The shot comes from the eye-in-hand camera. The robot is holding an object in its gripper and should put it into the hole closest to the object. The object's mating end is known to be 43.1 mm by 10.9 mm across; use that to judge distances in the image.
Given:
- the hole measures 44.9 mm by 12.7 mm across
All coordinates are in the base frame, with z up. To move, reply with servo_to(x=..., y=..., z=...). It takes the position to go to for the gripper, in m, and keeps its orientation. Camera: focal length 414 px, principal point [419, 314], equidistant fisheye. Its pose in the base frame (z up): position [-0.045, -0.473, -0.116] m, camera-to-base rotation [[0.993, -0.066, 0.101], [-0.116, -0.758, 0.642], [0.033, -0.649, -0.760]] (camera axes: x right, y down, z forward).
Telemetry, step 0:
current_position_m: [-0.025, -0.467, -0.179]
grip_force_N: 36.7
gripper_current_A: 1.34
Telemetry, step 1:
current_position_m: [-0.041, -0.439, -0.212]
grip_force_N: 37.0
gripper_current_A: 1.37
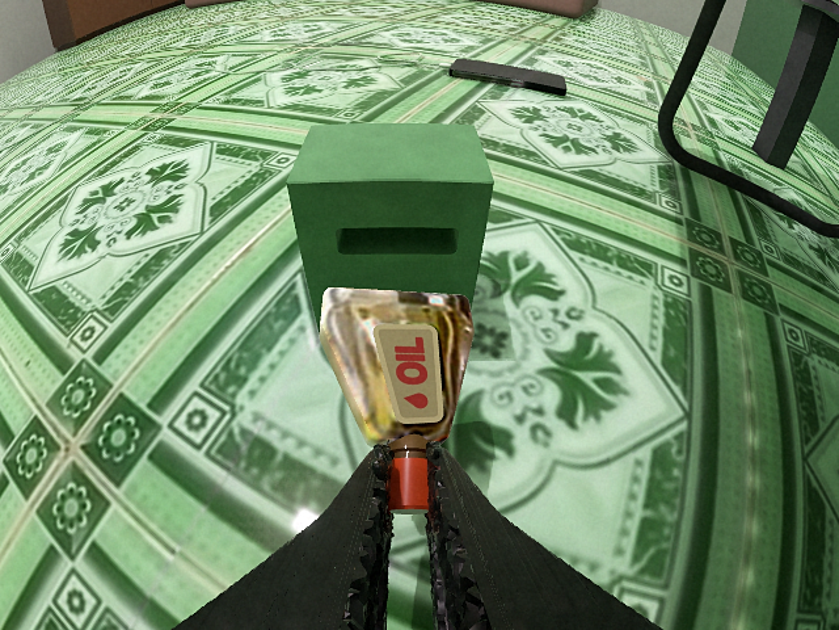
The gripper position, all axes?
[-0.041, -0.439, -0.212]

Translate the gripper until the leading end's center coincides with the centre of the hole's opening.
servo_to(x=-0.038, y=-0.403, z=-0.220)
